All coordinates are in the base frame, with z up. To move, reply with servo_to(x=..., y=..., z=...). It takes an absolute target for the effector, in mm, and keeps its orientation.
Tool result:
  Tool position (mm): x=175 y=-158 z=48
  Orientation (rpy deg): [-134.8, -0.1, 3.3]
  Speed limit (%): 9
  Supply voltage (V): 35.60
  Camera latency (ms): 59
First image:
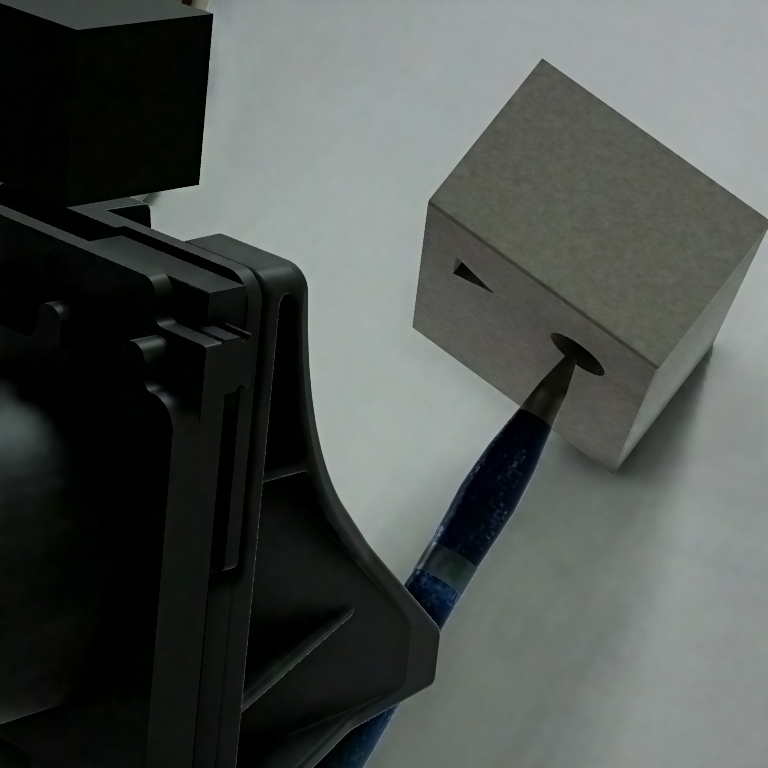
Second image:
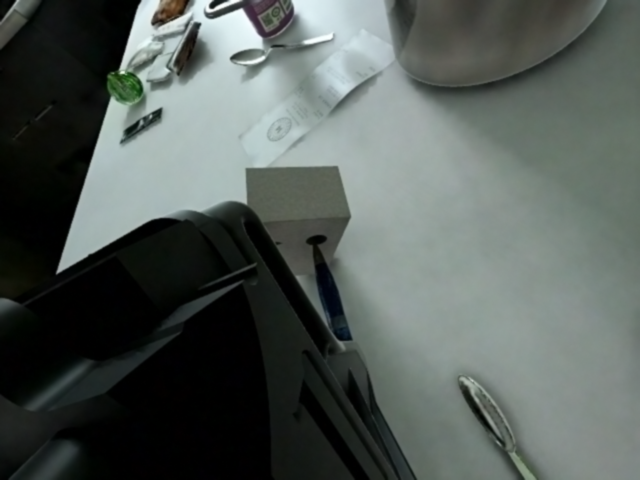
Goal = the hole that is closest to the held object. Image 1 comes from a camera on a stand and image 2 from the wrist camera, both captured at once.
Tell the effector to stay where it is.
servo_to(x=175, y=-158, z=48)
